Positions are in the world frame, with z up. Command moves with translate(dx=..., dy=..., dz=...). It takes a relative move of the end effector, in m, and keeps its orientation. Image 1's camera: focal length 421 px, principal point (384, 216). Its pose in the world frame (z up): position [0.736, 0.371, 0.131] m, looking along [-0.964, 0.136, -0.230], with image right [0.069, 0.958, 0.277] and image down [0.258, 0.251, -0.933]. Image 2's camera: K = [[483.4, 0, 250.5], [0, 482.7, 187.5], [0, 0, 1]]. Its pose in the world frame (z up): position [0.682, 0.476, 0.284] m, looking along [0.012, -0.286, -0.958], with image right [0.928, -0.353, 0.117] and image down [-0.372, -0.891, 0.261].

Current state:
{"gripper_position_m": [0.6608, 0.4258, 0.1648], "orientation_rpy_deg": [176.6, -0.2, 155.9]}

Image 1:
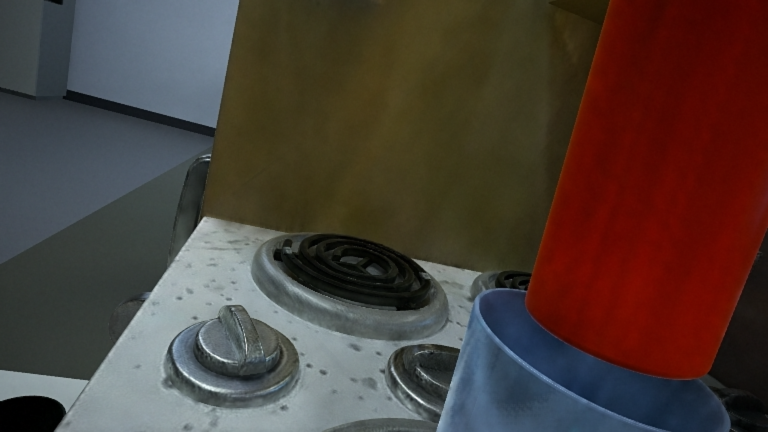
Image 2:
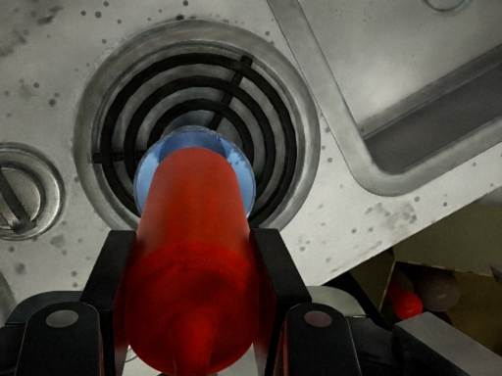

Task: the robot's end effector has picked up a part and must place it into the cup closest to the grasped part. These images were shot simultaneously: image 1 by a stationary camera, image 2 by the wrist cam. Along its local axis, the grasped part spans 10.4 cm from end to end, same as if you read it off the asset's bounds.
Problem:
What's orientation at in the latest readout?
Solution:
[176.6, -0.2, 155.9]
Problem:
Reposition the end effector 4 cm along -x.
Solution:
translate(dx=-0.0400, dy=0.0000, dz=0.0000)
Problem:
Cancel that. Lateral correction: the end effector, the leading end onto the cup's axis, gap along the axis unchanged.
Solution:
translate(dx=-0.0006, dy=-0.0020, dz=0.0000)
